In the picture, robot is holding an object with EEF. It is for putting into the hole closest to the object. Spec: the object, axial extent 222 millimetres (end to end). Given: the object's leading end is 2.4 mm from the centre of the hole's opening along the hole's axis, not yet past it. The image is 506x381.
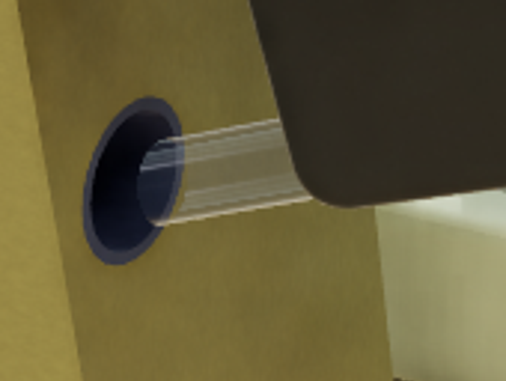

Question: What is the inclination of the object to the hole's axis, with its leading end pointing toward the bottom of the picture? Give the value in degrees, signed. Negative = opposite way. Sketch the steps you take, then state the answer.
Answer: Leading end at (162, 182)
10 mm back along its center line: (279, 161)
If it were straight, that would be at (279, 194)
The difference has a component of 33.3 px toward the top of the picture
At about 13.25 px/mm, that's 33.3 / 13.25 = 2.5 mm
Its tail end leans asin(2.5 / 10) = 14° that way, so its leading end points toward the bottom of the picture
Answer: 14
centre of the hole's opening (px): (134, 180)
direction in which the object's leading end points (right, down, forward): [-0.85, 0.12, 0.52]
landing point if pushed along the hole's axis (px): (135, 179)
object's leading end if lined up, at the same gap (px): (162, 183)
